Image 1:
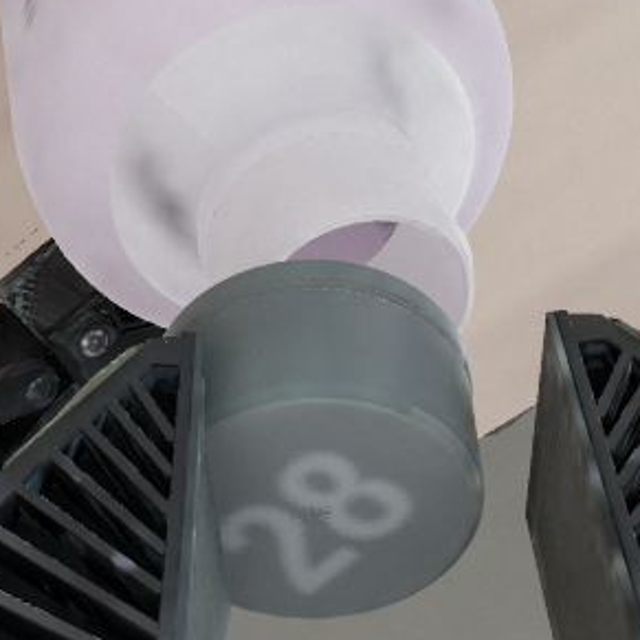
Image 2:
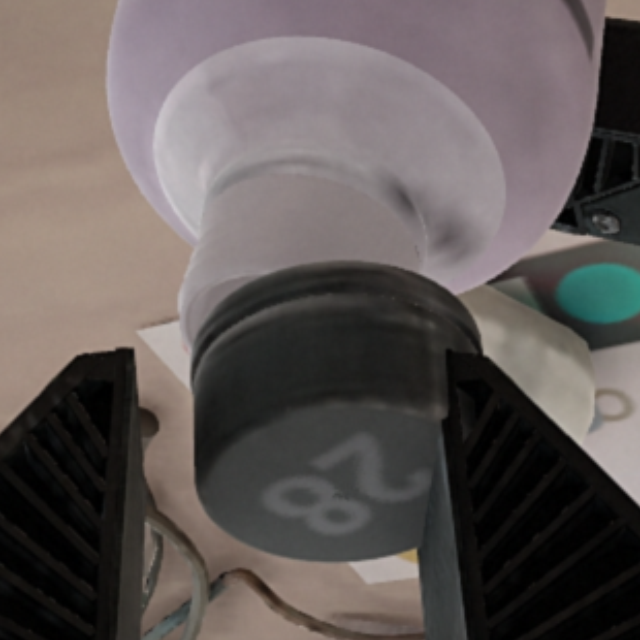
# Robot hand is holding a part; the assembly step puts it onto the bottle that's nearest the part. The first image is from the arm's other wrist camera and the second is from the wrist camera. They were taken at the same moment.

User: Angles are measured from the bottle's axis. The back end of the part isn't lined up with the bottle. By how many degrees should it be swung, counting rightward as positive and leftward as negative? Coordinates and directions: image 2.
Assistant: -13°

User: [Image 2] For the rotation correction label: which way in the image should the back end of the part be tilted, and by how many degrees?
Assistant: Left, 13°

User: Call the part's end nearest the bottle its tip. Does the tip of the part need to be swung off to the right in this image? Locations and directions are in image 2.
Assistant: Yes.

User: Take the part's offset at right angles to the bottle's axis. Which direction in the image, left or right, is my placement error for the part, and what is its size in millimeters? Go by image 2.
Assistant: Right, 5.7 mm

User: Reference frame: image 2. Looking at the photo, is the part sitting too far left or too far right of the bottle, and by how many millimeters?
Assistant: Too far right, 5.7 mm

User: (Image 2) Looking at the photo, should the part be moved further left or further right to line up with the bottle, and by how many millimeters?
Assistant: Further left, 5.7 mm

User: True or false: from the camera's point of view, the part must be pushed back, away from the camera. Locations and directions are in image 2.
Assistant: True

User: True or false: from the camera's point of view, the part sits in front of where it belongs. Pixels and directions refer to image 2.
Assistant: True

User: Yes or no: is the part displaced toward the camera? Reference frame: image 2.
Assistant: Yes
